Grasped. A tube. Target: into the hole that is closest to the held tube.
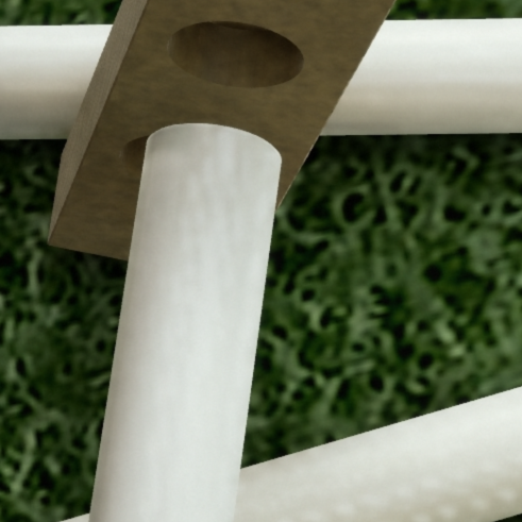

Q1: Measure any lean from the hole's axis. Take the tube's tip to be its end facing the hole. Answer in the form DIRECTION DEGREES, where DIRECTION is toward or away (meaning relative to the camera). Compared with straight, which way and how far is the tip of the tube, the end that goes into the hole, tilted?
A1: toward 3
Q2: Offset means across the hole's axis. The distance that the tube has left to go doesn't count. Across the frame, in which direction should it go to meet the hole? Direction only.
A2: right
